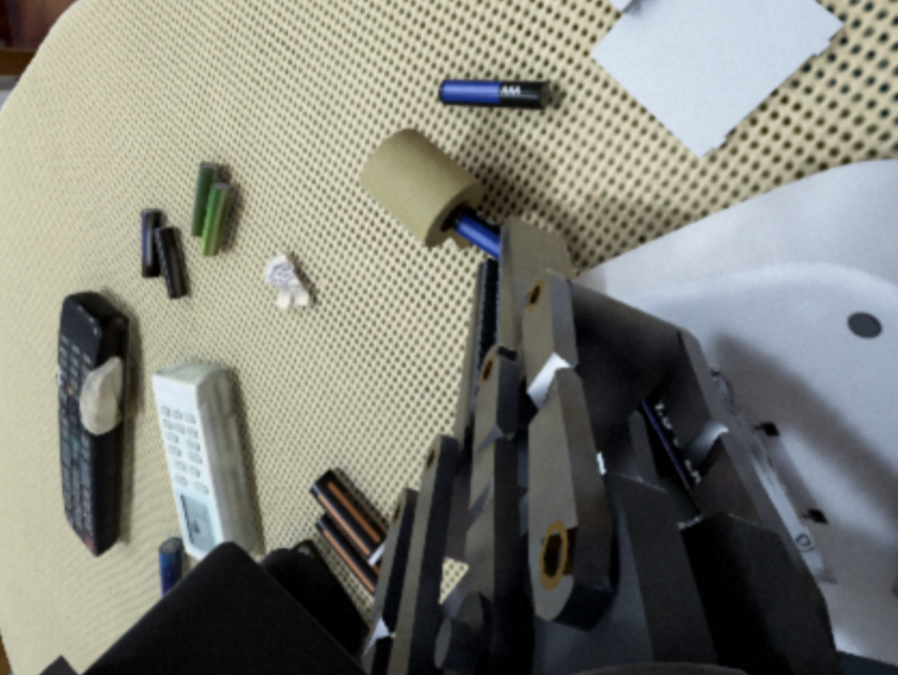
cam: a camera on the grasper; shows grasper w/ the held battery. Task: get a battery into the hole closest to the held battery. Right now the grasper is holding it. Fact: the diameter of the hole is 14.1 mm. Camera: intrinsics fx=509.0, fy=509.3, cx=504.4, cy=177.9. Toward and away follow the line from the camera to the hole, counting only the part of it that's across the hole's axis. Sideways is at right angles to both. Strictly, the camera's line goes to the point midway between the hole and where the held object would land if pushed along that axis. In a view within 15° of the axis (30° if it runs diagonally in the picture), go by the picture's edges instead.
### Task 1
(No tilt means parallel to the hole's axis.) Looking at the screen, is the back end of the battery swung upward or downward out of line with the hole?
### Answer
upward
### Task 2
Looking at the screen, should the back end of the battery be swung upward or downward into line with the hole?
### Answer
downward
